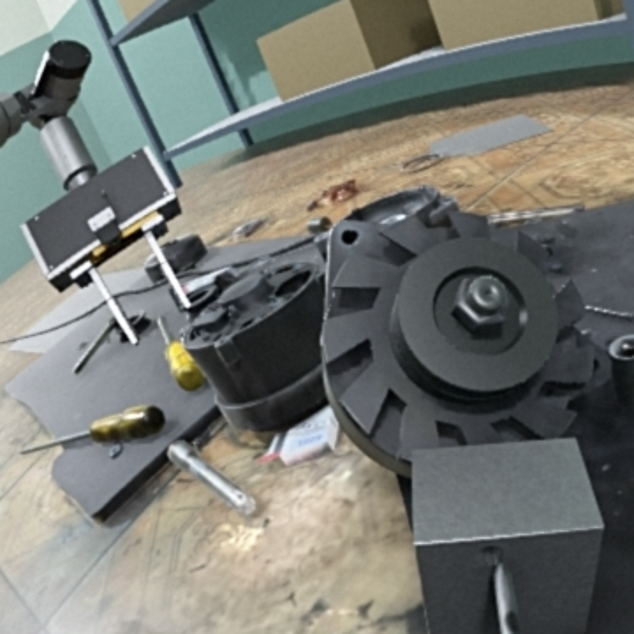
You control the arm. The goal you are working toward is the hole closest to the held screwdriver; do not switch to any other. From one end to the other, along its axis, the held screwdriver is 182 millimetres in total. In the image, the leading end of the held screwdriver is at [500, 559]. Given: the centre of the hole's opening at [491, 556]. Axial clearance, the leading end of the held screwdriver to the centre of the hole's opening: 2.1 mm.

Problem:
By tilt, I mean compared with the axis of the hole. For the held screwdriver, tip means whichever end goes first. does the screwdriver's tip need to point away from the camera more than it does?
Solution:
no

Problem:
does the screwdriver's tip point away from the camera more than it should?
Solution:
yes

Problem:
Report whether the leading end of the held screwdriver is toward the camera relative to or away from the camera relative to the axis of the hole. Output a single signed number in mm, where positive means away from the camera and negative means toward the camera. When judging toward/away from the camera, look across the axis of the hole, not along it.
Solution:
0.3

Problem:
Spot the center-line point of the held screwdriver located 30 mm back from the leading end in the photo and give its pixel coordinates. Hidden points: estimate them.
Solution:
[509, 623]

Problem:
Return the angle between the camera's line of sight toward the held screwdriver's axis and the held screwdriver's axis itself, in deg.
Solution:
45 deg

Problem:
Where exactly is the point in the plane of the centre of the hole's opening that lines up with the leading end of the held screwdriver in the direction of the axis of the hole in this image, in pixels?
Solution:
[499, 555]

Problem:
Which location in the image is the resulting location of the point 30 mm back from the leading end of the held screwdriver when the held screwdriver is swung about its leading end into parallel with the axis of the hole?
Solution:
[510, 627]

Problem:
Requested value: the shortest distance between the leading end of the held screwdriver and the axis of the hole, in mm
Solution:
3.1 mm
